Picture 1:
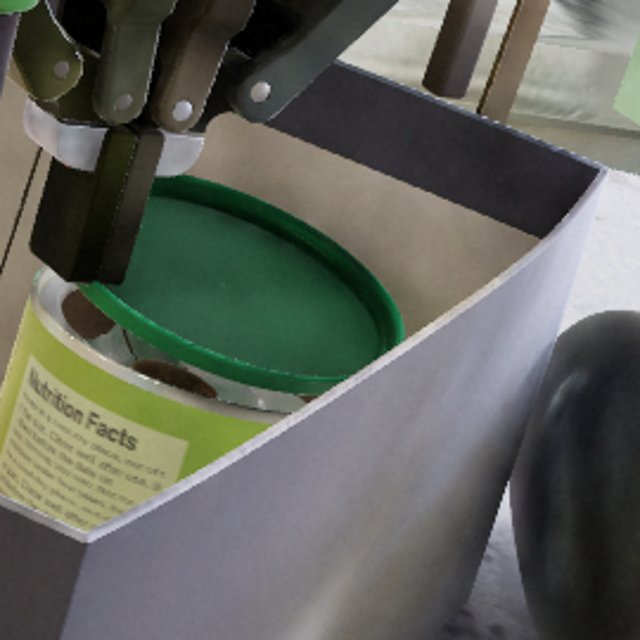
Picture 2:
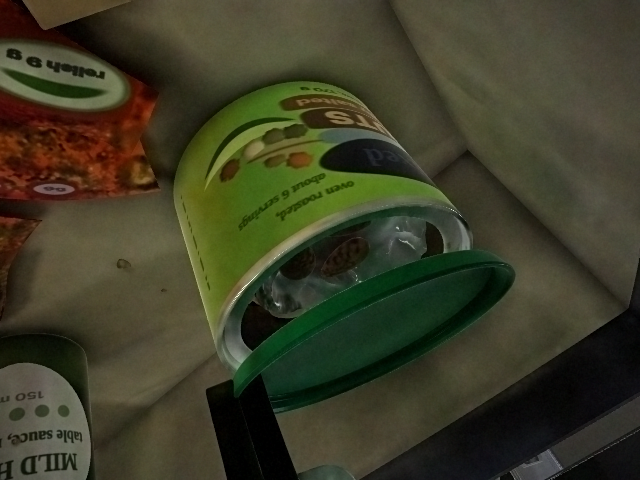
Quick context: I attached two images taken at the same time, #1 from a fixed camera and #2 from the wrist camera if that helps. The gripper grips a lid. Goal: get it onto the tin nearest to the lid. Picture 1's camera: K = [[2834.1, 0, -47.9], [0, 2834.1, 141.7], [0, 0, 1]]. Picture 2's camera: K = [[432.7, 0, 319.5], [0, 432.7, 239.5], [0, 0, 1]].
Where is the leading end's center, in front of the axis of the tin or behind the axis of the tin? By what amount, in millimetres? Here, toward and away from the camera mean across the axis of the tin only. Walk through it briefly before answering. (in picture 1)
Picture 1: leading end at [220, 289], tin at [209, 329]
Picture 2: leading end at [369, 332], tin at [353, 308]
Let g be the gap along the axis, d the offset away from picture 1's camera, and s the offset to the right in picture 1
s ≈ -0.4 mm
In picture 1 it looks 9.8 mm out along the axis: 0.94 g + 0.34 d = 9.8
In picture 2 it looks 0.7 mm across the axis (right is positive): 0.82 d + 0.57 s = 0.7
Solving: g = 10.0 mm, d = 1.1 mm
Answer: Behind, 1.1 mm
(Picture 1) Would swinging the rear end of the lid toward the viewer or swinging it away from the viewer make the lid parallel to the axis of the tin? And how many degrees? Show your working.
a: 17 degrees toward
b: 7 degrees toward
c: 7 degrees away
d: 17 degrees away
Leading end at [220, 289]
10 mm back along its center line: [236, 254]
If it were straight, that would be at [233, 250]
The difference has a component of 1.7 px toward the viewer
At about 1.35 px/mm, that's 1.7 / 1.35 = 1.3 mm
Its rear end leans asin(1.3 / 10) = 7° that way, so its leading end points away from the viewer
Answer: c
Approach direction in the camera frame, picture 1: [-0.25, 0.92, 0.31]
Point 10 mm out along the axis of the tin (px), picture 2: [368, 334]
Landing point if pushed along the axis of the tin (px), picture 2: [355, 305]
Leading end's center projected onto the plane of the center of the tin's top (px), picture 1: [208, 327]
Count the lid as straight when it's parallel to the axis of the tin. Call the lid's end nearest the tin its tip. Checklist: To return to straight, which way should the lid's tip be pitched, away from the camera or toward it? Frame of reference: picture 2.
The tip should be pitched 9° away from the camera.
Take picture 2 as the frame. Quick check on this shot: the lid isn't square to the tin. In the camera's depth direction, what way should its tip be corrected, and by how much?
Away from the camera, 9°
